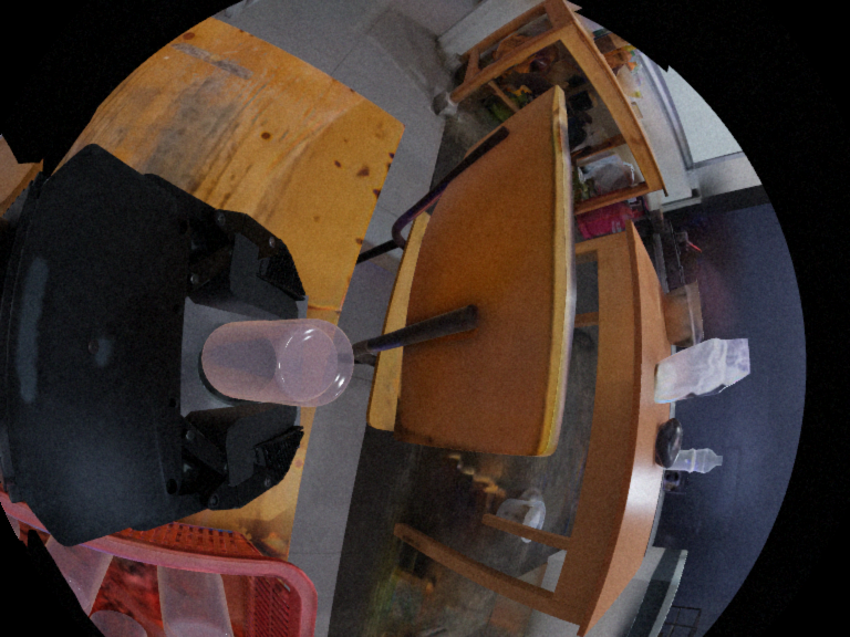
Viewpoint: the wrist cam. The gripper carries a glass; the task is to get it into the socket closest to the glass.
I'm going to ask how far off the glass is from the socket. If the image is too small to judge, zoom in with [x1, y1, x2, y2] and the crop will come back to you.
[120, 240, 330, 450]
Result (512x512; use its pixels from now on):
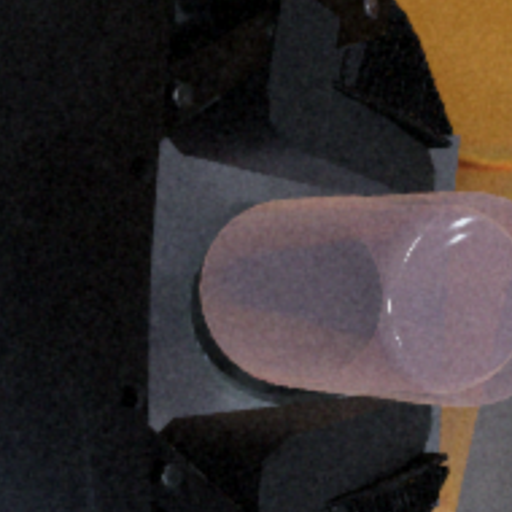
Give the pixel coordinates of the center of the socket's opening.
(292, 312)
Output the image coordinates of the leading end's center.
(297, 292)
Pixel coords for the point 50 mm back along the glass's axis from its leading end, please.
(382, 298)
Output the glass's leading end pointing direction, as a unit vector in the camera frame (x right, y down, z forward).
[-0.86, 0.07, 0.51]
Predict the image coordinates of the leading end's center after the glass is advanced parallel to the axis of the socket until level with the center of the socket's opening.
(293, 292)
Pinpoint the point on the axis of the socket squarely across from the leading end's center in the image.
(297, 313)
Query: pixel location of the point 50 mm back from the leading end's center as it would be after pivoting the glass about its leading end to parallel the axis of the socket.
(322, 293)
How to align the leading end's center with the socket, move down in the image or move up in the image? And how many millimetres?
down, 6.3 mm
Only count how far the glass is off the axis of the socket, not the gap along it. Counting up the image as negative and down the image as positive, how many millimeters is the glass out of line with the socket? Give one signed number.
-6.3 mm
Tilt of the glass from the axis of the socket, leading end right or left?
left
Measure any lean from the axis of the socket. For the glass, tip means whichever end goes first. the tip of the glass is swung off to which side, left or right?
left
